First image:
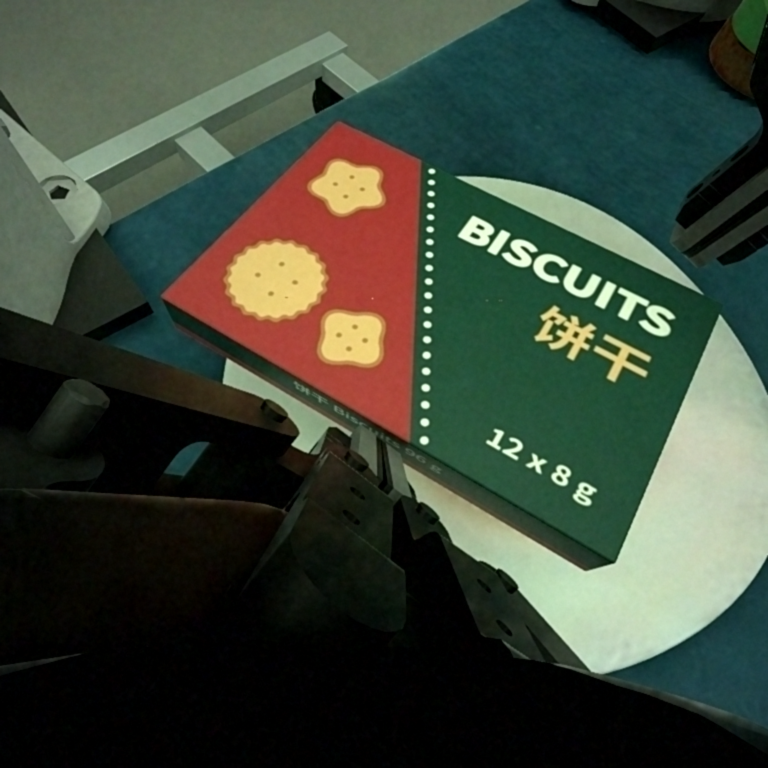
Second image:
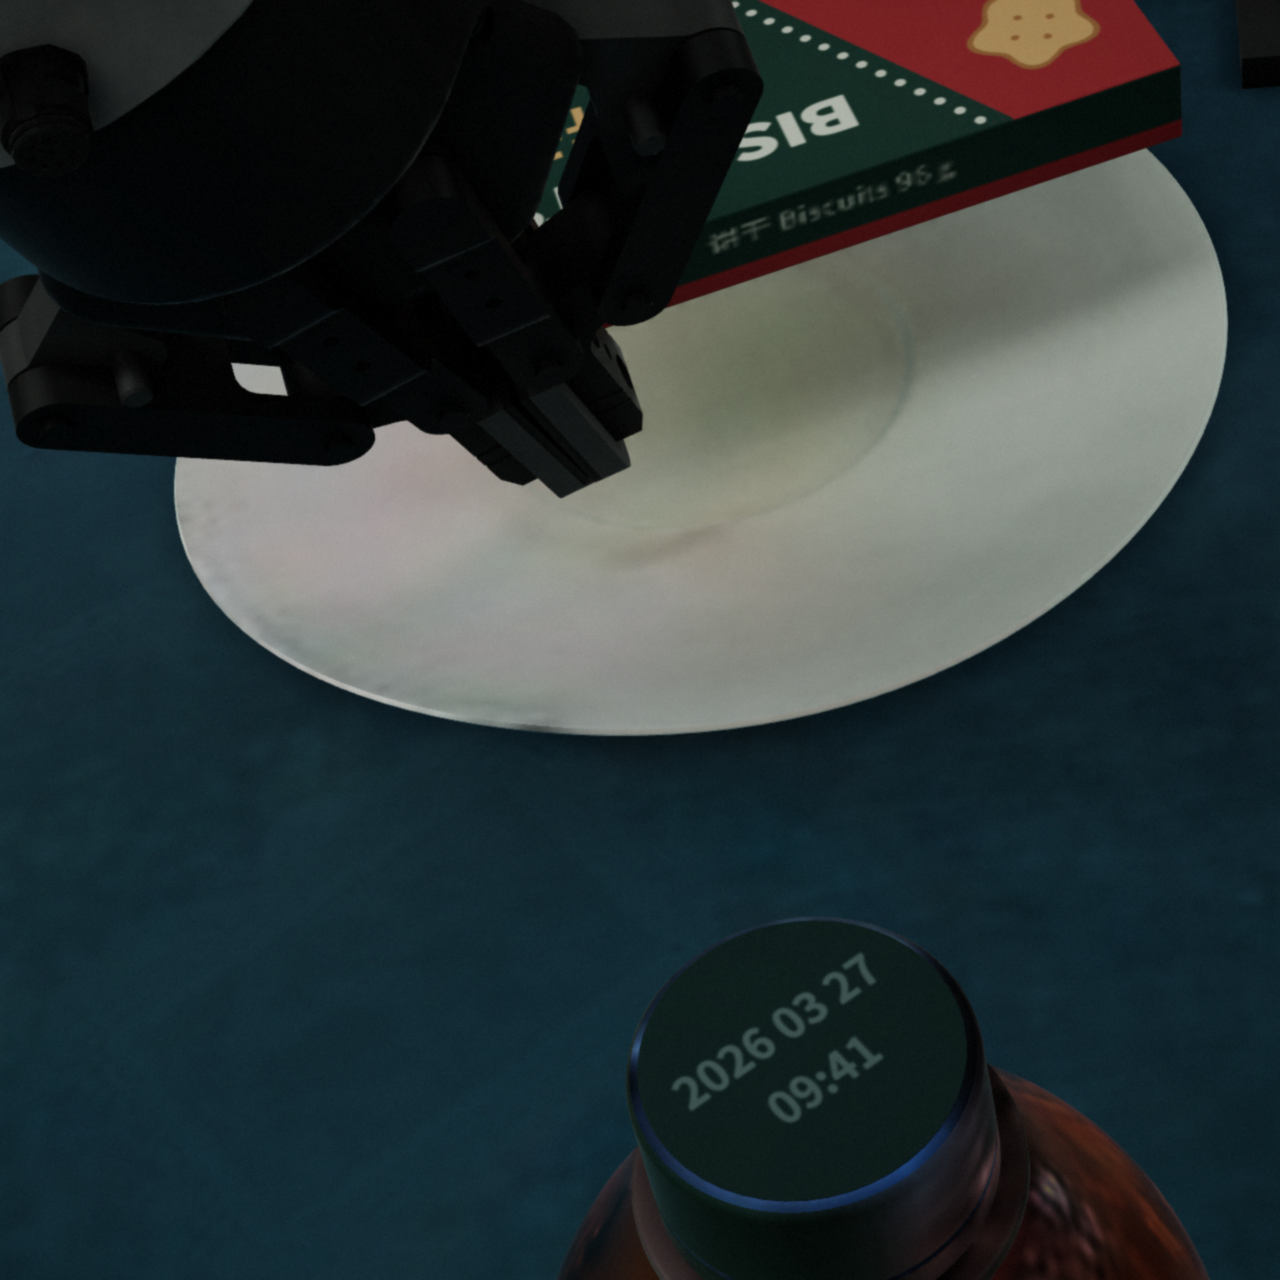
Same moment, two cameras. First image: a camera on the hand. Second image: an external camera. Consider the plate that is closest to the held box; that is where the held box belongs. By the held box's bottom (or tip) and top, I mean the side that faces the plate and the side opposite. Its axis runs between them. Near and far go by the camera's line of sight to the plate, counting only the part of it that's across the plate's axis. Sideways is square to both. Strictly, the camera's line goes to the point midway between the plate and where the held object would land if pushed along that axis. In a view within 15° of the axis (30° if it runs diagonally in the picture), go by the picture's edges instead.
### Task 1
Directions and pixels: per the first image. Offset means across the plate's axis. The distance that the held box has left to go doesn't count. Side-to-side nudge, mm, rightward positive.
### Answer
28.4 mm

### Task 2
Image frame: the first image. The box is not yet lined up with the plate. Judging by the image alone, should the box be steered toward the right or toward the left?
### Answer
Toward the right

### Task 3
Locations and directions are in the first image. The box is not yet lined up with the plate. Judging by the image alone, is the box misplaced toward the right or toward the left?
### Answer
Toward the left
